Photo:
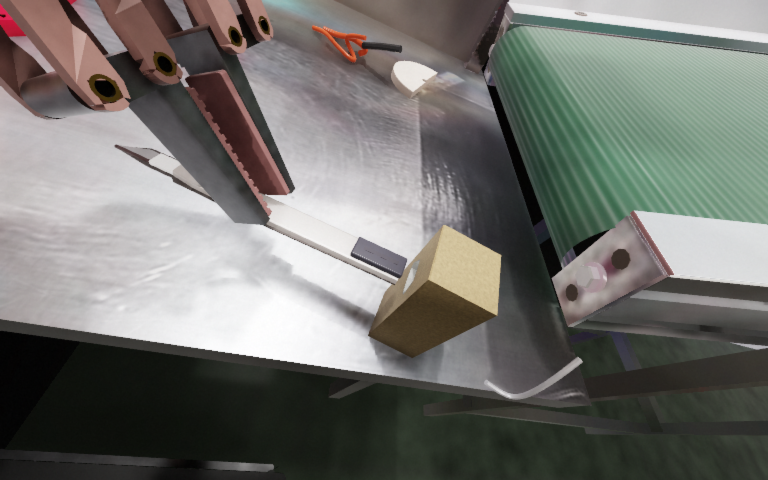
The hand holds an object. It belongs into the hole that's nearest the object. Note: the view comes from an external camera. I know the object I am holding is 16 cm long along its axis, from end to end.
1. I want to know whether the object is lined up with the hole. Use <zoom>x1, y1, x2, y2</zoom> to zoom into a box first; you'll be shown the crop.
<zoom>290, 180, 450, 340</zoom>
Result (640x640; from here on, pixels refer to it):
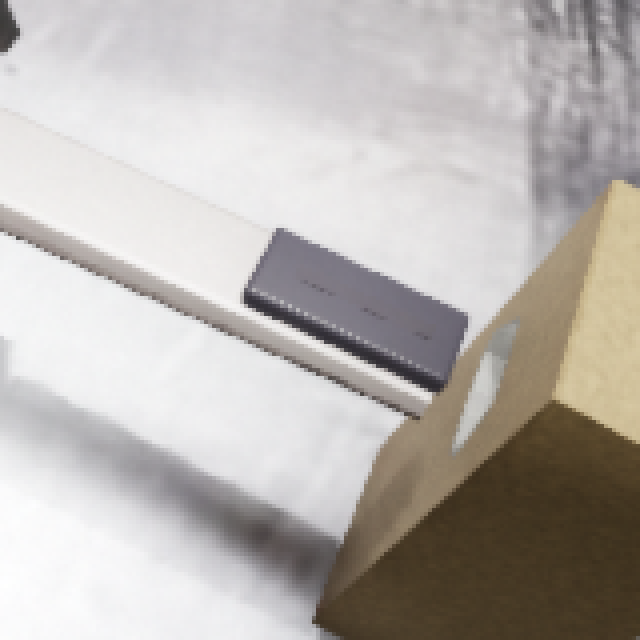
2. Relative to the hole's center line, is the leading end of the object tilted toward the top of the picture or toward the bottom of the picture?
Up
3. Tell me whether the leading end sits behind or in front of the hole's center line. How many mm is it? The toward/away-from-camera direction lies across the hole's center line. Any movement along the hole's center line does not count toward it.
Can't tell exactly from this view: probably between 3.0 mm in front and 8.0 mm behind. I'd look again from closer, or from another side.
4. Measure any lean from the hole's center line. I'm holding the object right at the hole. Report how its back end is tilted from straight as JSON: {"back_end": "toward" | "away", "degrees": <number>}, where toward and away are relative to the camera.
{"back_end": "away", "degrees": 3.1}
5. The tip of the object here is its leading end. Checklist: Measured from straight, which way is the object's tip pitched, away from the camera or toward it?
The tip is pitched 3.1° toward the camera.
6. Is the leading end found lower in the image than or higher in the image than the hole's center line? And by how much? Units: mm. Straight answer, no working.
Lower, 0.4 mm
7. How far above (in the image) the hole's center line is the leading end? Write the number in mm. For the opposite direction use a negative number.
-0.4
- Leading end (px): [450, 363]
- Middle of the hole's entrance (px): [487, 379]
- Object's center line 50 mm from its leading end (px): [100, 201]
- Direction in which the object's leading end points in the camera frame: [0.91, 0.42, 0.02]
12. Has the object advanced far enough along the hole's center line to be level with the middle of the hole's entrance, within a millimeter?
No
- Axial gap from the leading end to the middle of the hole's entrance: 5.2 mm
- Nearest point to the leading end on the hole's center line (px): [451, 360]
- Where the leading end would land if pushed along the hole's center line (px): [485, 381]
